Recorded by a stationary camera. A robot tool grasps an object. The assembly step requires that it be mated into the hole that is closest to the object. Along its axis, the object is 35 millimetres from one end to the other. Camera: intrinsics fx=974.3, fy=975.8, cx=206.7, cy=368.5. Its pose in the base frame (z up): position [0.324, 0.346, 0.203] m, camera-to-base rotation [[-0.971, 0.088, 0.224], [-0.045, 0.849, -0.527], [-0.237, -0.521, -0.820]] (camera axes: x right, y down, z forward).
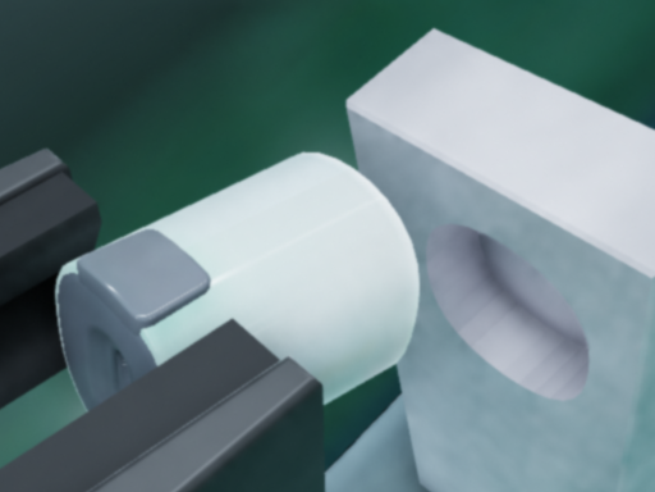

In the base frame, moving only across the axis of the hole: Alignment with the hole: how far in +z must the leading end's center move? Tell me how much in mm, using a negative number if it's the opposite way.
-15.0
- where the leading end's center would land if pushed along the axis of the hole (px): [421, 194]

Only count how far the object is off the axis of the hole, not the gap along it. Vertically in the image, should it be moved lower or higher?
Lower

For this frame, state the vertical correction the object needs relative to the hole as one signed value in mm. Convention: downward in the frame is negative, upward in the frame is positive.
-19.4 mm

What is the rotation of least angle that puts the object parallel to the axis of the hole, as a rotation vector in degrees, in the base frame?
[-12, 13, 1]
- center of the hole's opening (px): [502, 314]
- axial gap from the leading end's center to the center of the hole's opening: 15.0 mm

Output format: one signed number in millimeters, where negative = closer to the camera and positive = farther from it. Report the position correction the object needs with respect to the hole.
6.6

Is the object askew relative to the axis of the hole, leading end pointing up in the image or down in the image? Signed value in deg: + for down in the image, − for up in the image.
10

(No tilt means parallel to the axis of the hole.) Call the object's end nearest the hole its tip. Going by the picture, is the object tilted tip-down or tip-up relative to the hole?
tip-down
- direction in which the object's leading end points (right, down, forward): [0.79, -0.43, 0.43]
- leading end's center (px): [339, 264]

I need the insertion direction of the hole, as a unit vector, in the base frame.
[-0.74, -0.68, 0.00]

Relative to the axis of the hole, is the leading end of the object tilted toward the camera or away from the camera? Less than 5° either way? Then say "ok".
away

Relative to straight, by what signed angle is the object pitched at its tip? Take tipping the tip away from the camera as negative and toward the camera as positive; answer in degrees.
-16°
